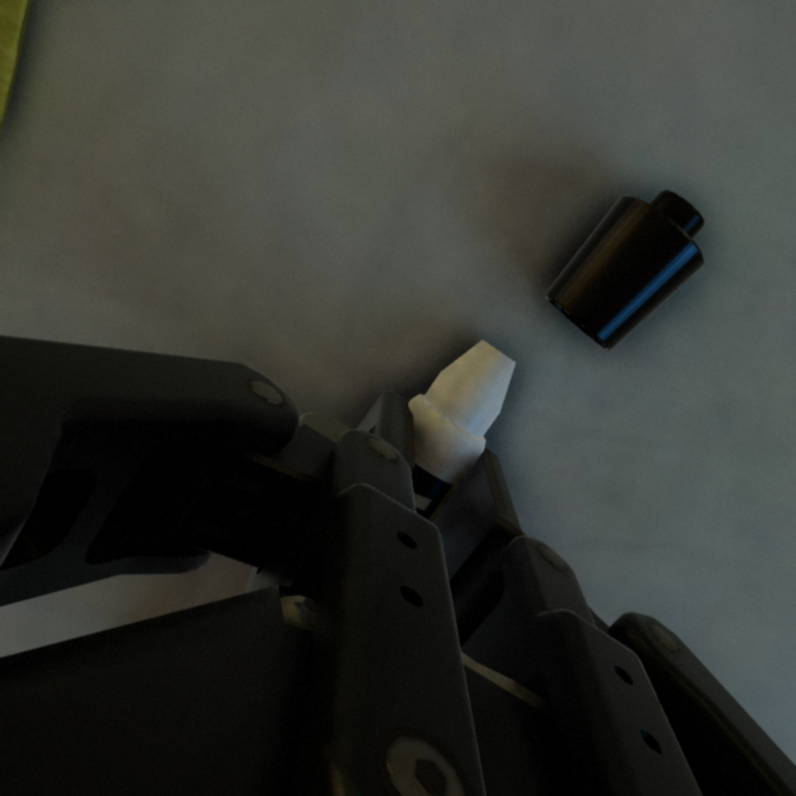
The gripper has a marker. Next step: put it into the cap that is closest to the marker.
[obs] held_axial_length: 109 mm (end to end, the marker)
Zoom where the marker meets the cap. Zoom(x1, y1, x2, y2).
zoom(330, 220, 660, 550)
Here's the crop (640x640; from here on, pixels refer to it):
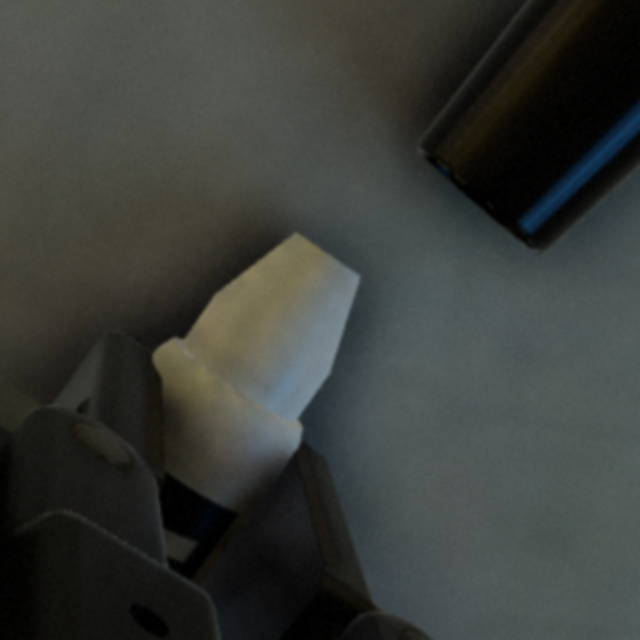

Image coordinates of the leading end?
[328, 254]

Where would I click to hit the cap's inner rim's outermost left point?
[421, 151]

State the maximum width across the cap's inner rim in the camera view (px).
149

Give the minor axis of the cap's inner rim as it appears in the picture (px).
8

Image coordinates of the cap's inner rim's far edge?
[474, 202]

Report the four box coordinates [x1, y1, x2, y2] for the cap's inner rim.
[422, 151, 535, 249]

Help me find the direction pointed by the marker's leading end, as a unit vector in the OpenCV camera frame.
[0.56, -0.82, -0.14]

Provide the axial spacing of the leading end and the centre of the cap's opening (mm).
13.7

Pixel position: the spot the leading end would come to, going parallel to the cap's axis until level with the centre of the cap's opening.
[420, 151]

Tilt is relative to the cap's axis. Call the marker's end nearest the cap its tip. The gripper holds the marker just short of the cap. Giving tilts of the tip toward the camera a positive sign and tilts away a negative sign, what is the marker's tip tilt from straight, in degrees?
-3°

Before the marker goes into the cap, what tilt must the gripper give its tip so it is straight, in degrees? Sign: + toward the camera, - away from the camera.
+3°

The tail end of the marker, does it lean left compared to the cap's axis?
No

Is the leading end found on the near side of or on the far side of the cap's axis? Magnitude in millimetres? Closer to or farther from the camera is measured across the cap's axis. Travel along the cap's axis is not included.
Hard to tell from this view: probably between 3.0 mm to the near side and 11.0 mm to the far side. I'd look again from closer, or from another side.
